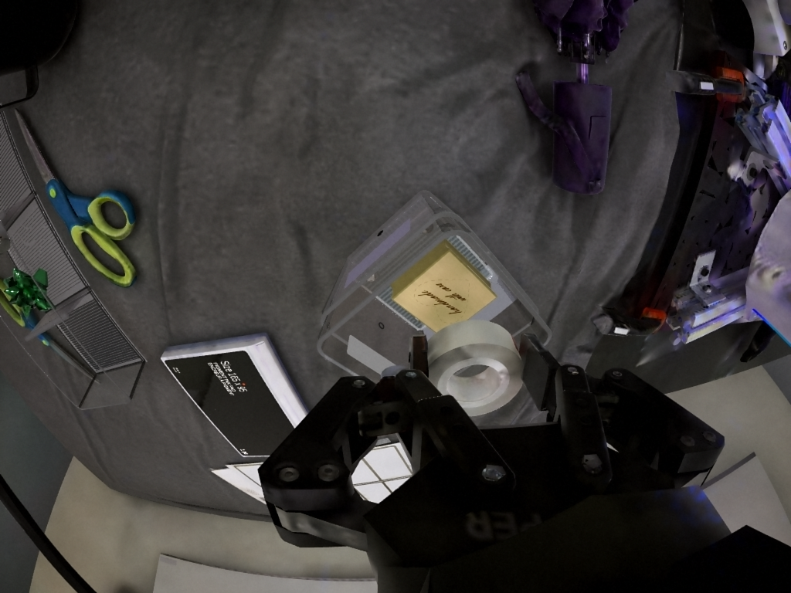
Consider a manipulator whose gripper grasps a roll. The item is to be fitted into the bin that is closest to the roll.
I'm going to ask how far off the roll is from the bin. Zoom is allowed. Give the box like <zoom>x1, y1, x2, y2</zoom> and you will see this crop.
<zoom>240, 133, 700, 593</zoom>
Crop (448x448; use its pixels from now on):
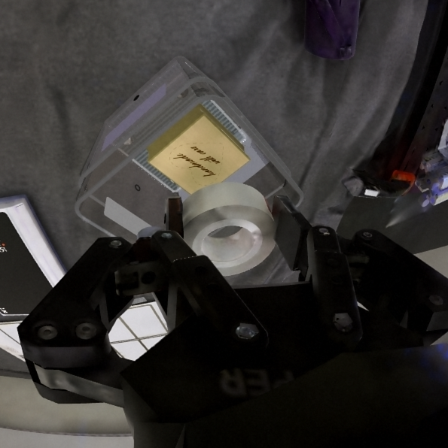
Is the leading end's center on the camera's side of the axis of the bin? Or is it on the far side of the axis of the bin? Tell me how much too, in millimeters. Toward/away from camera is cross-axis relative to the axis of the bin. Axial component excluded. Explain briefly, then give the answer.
Leading end at (222, 220), bin at (196, 206)
Gap along the axis ≈ 5.7 mm
Pushed straight in, it lands at (220, 213)
Its miss has a component of 13.1 px away from the camera
Scale that way ≈ 1.23 px/mm
Offset = 13.1 / 1.23 = 10.7 mm
=> 10.7 mm to the far side
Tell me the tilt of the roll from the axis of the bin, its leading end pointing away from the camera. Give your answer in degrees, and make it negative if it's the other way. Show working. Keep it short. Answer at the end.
If it were straight, the roll would be seen about 49° from end-on
It's seen about 44° from end-on
Its back end leans 49 - 44 = 5° towards the camera, so its leading end points away from the camera
=> +5
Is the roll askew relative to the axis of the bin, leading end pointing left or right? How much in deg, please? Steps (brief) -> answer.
Leading end at (222, 220)
10 mm back along its center line: (225, 232)
If it were straight, that would be at (226, 233)
The difference has a component of 1.2 px left
At about 1.87 px/mm, that's 1.2 / 1.87 = 0.6 mm
Its back end leans asin(0.6 / 10) = 3° that way, so its leading end points right
=> 3° right
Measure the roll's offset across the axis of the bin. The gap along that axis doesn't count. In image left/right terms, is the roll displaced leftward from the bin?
No
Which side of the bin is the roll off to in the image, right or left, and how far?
Right, 12.0 mm
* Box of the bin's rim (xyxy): [73, 93, 304, 276]
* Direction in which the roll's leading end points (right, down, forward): [0.02, -0.53, 0.85]
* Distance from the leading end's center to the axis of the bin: 16.0 mm
